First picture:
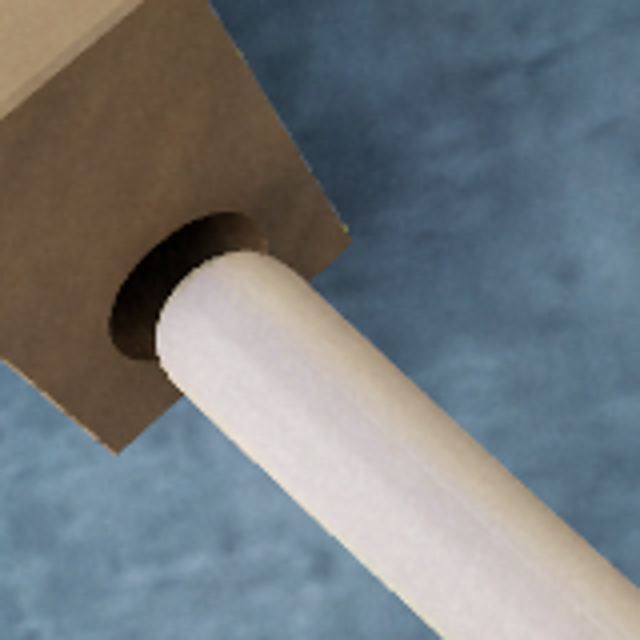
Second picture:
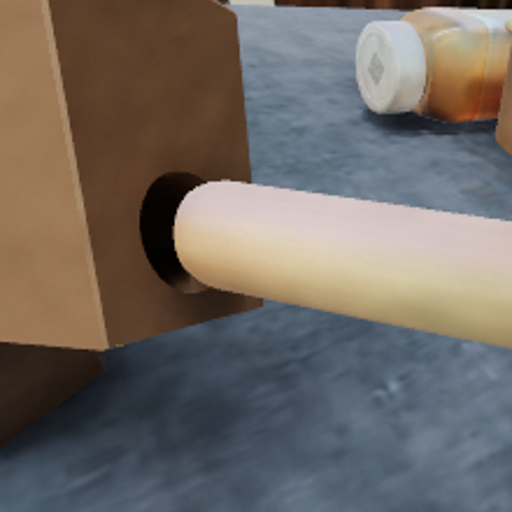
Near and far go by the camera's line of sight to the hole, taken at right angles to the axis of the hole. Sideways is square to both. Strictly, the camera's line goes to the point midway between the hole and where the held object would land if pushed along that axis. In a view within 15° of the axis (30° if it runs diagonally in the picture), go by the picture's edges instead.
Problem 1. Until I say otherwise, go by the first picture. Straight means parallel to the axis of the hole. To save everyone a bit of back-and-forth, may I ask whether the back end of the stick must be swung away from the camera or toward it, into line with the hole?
Toward
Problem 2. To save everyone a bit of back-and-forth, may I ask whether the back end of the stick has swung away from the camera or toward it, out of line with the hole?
Away
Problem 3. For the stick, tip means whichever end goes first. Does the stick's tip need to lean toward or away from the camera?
It needs to lean away from the camera.
